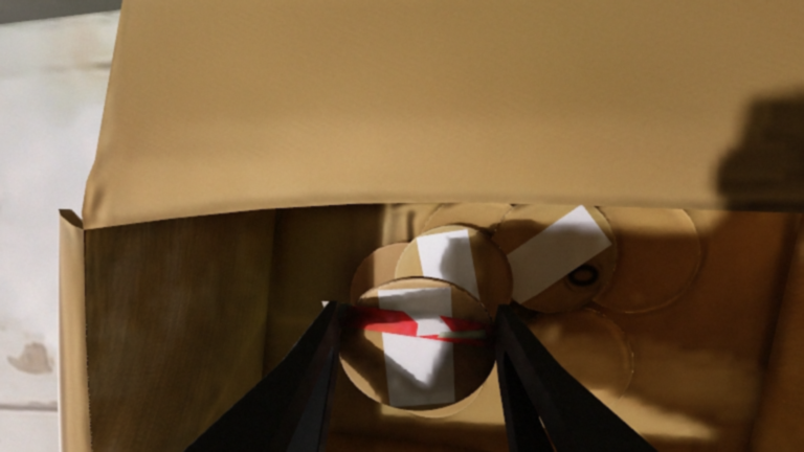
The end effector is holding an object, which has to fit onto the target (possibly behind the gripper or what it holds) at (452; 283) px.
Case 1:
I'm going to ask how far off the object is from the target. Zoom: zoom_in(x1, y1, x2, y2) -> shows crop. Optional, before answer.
zoom_in(250, 72, 630, 452)
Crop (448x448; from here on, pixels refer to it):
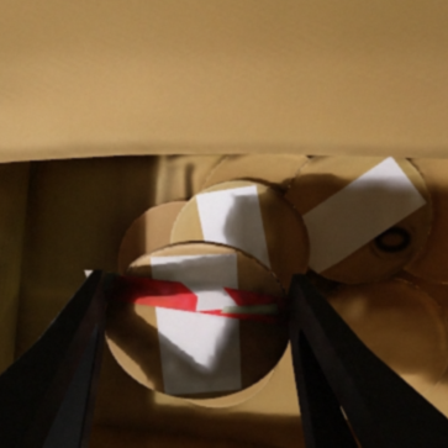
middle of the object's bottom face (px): [197, 323]
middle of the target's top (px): [238, 249]
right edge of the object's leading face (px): [290, 328]
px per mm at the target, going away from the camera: 2.4
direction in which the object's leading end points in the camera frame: [0.03, -0.34, 0.94]
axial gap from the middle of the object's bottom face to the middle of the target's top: 46 mm
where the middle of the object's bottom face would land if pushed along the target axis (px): [206, 273]
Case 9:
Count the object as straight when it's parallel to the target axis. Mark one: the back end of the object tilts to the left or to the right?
right
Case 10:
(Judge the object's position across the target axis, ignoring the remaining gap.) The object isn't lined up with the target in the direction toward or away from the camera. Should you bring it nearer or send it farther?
Nearer
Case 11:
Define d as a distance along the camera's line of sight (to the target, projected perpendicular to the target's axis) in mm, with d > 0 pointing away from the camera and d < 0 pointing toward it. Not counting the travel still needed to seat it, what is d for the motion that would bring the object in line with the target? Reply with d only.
-11
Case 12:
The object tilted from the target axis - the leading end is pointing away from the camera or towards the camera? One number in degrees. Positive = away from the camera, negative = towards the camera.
-13
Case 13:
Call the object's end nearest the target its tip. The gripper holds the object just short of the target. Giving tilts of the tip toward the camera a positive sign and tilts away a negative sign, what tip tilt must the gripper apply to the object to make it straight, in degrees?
-13°
